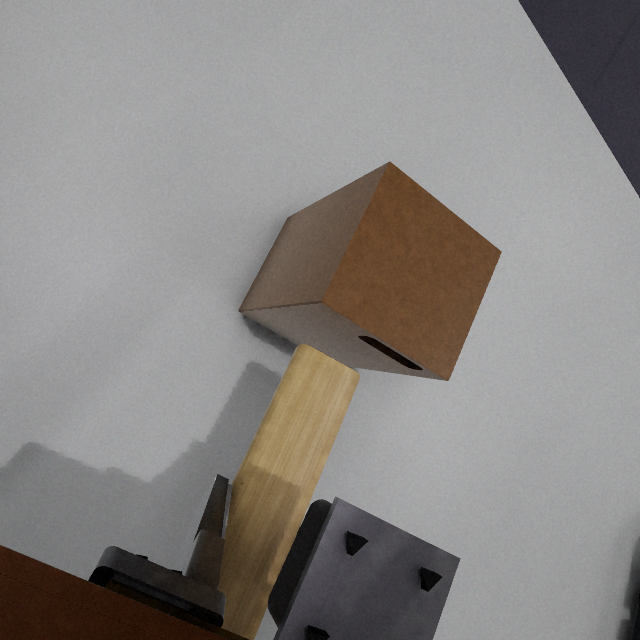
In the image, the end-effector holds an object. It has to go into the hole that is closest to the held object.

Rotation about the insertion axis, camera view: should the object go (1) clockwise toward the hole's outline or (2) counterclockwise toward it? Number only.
1
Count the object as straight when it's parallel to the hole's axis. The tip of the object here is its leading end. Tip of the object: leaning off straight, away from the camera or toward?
Away
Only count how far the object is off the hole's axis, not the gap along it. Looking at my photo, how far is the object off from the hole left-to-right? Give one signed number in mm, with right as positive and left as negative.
-21.3 mm
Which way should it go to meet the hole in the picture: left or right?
Right
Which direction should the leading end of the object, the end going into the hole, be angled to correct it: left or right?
right
